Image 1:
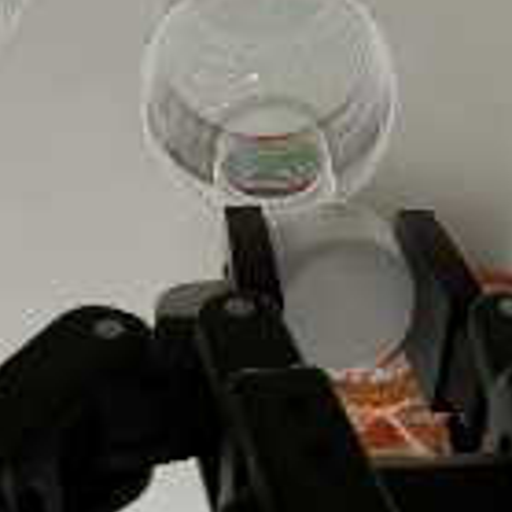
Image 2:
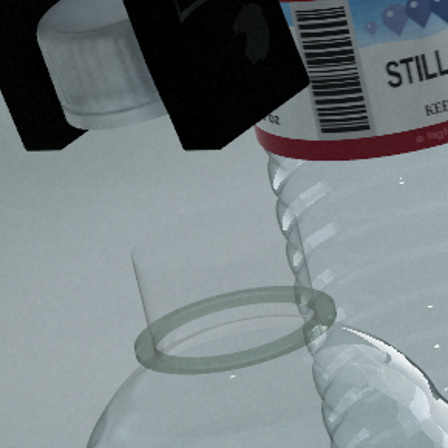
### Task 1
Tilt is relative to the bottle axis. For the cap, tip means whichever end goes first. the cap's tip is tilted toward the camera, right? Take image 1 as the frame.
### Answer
no

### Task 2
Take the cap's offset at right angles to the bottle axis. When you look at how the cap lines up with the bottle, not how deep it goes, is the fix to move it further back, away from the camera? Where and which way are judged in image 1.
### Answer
No

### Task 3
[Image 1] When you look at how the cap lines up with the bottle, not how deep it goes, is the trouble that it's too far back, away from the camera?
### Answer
Yes

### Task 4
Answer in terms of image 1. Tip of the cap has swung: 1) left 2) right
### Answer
1

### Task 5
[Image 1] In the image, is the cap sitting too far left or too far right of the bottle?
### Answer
Right

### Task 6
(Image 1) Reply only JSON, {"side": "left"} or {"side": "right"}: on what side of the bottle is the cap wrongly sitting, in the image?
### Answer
{"side": "right"}

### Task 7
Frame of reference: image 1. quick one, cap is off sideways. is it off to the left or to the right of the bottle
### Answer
to the right
